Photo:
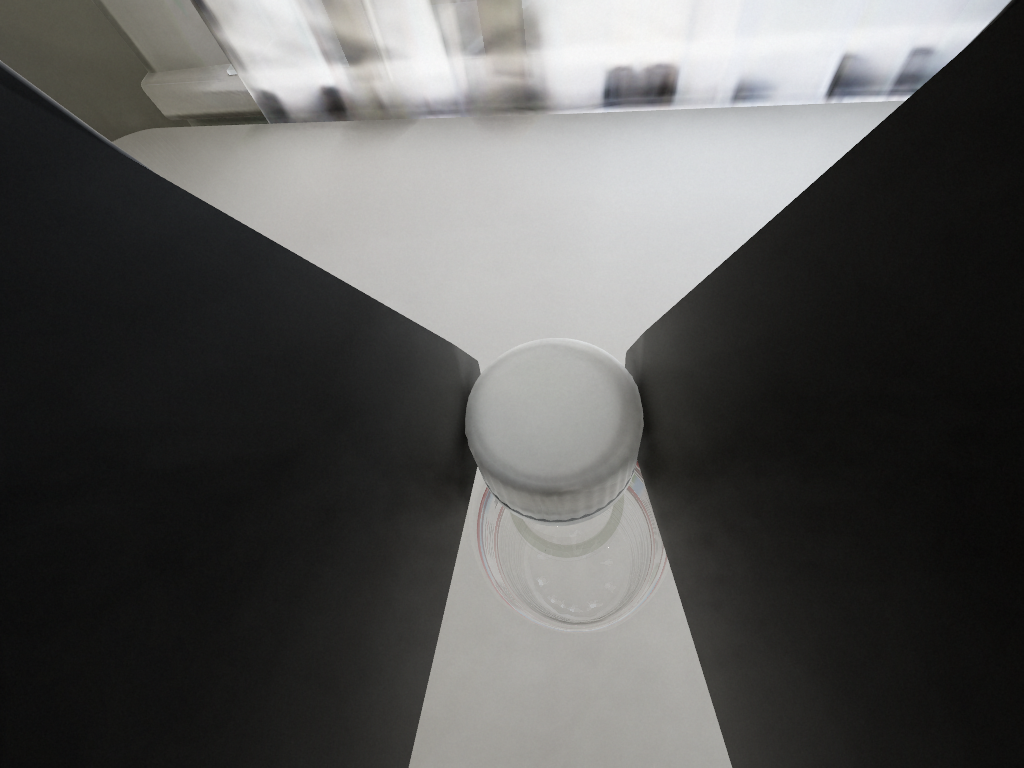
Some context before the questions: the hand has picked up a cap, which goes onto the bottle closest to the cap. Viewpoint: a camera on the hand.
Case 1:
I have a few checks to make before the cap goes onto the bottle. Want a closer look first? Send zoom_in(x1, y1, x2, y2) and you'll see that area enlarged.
zoom_in(420, 330, 730, 640)
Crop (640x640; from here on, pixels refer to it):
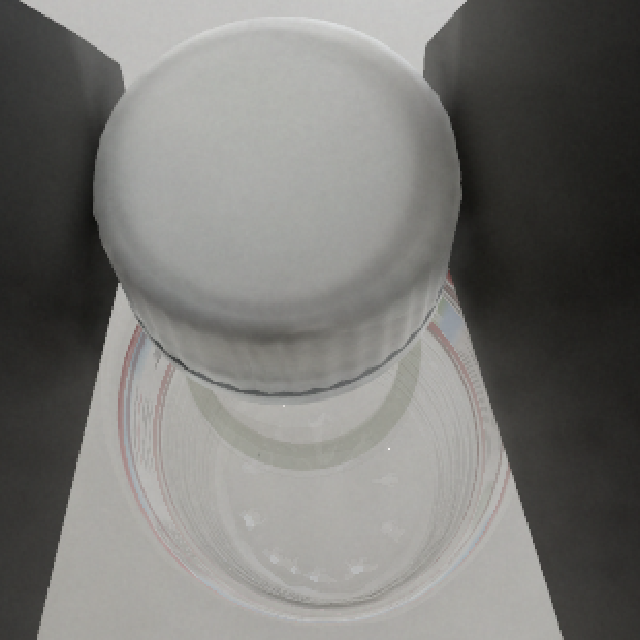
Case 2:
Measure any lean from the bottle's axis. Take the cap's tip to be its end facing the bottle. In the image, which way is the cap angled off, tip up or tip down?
Tip down
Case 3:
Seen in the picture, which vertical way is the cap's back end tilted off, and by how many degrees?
Up, 6.1°
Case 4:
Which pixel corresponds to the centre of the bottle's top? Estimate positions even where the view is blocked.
(298, 341)
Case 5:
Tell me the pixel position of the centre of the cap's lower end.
(281, 240)
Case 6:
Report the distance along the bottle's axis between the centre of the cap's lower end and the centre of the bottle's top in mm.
Unclear when looking along the axis: about 28 to 42 mm. A look from the side would settle it.
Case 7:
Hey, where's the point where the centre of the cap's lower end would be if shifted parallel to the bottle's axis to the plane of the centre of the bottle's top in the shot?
(296, 340)
